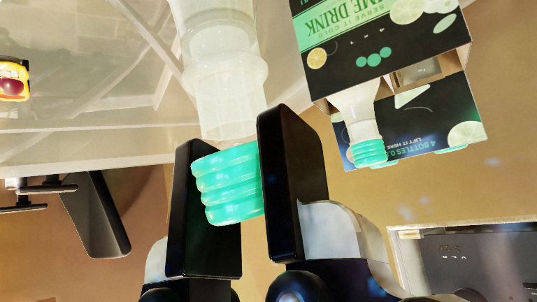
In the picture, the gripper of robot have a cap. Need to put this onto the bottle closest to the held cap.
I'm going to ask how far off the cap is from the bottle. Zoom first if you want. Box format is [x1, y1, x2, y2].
[160, 90, 330, 260]
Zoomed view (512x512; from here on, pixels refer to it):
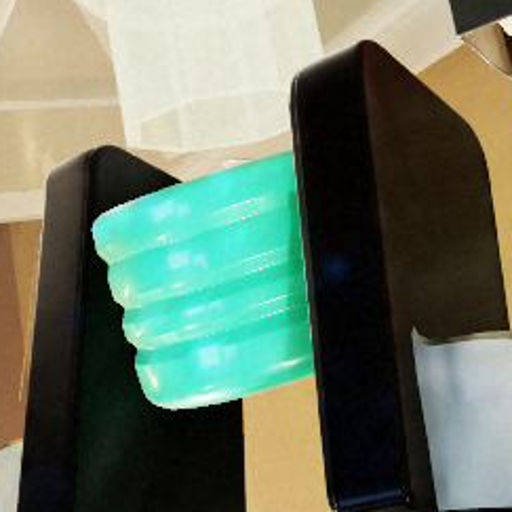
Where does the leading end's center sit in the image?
[228, 177]
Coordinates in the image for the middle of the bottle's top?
[227, 121]
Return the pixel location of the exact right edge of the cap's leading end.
[362, 134]
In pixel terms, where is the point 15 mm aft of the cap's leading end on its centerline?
[278, 335]
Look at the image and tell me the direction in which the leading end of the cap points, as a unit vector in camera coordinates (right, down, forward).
[-0.31, -0.95, 0.02]
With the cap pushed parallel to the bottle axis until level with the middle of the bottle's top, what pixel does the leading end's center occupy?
[217, 116]
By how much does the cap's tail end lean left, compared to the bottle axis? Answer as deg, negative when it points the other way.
-7.4
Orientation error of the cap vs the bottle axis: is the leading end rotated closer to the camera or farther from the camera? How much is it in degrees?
Closer, 8.7°
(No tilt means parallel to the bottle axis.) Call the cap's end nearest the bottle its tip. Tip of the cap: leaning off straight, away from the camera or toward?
Toward
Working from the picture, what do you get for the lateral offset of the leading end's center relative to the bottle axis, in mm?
2 mm
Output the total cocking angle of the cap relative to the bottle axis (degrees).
11.4°
